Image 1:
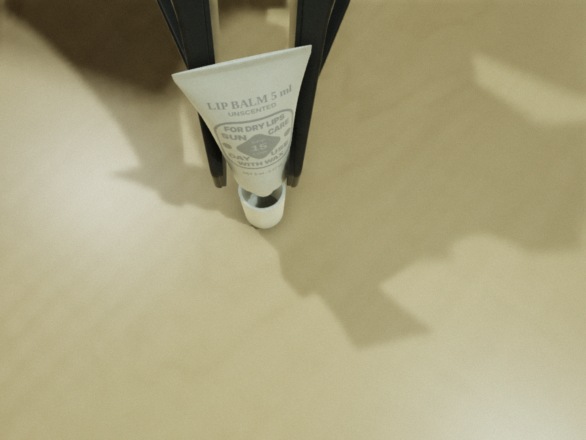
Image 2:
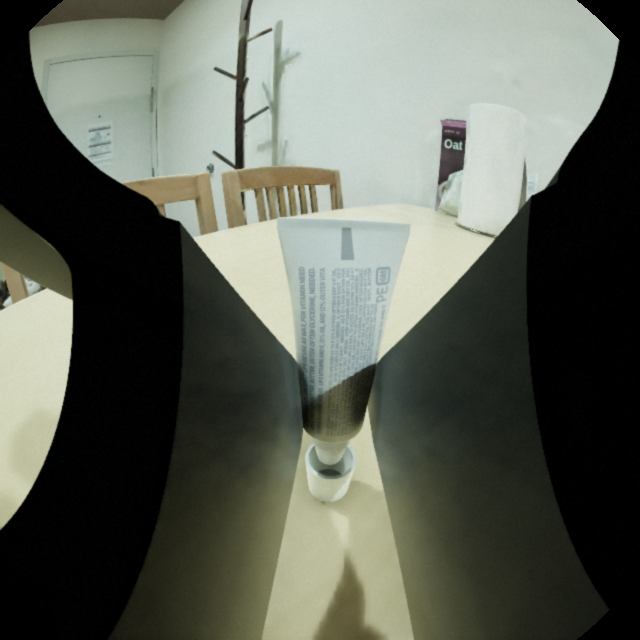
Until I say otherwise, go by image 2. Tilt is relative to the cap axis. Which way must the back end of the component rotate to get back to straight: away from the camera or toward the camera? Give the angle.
Toward the camera, 4°

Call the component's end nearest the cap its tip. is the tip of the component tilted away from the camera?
no
